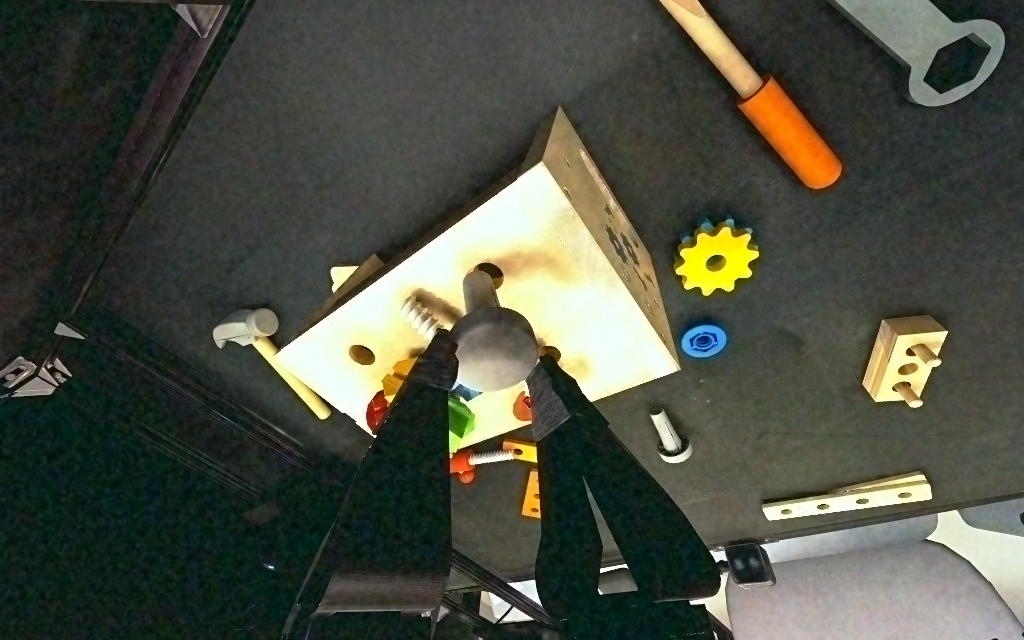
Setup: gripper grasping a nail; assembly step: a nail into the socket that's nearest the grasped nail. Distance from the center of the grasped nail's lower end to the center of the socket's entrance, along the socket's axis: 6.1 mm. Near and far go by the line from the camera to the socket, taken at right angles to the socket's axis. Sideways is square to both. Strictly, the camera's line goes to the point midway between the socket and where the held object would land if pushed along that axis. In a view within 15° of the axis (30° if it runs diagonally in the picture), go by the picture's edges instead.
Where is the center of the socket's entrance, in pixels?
[487, 277]
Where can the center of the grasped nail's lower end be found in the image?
[477, 283]
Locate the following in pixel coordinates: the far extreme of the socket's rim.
[482, 289]
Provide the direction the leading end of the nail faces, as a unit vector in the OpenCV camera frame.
[-0.18, -0.56, 0.81]
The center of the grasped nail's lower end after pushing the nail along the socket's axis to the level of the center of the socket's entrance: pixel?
[480, 276]
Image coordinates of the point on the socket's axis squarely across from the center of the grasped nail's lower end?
[485, 283]
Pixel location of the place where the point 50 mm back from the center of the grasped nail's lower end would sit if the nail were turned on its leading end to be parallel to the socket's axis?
[447, 356]
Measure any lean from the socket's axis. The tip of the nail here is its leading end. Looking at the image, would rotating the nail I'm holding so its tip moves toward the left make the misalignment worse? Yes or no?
Yes
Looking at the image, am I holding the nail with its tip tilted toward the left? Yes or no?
Yes
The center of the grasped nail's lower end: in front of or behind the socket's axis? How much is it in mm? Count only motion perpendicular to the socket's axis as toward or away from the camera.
Behind, 1.5 mm
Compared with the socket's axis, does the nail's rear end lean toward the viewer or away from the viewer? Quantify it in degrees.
Toward, 9°
